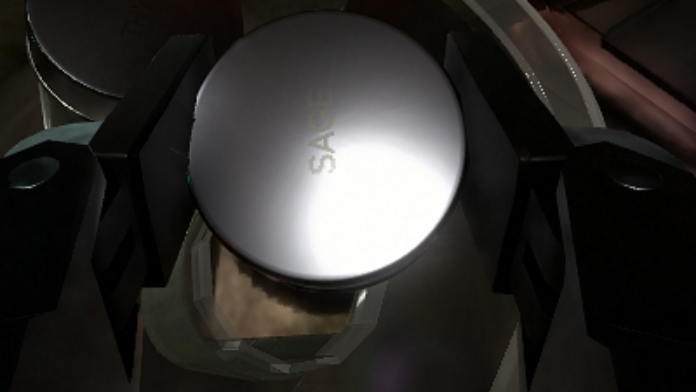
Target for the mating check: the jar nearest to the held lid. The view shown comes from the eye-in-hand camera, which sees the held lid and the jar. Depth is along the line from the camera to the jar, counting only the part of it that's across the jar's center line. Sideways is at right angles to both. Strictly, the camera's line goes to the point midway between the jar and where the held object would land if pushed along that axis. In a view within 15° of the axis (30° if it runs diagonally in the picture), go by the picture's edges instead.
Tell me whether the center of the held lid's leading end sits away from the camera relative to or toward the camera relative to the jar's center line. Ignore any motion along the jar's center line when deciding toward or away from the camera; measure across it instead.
away

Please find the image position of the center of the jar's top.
[299, 257]

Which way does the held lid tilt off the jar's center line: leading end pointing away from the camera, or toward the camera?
away

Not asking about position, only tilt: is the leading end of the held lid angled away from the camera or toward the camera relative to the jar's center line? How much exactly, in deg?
away, 26°

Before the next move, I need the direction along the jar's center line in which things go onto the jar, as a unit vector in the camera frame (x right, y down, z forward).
[-0.35, 0.44, 0.83]

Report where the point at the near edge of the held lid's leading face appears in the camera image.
[220, 231]

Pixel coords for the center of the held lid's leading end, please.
[327, 155]

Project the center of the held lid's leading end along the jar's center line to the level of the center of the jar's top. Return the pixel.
[295, 179]

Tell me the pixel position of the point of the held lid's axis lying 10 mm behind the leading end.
[323, 139]

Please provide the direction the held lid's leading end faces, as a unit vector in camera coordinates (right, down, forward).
[0.13, 0.40, 0.91]

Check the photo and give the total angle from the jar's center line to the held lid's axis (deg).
28°
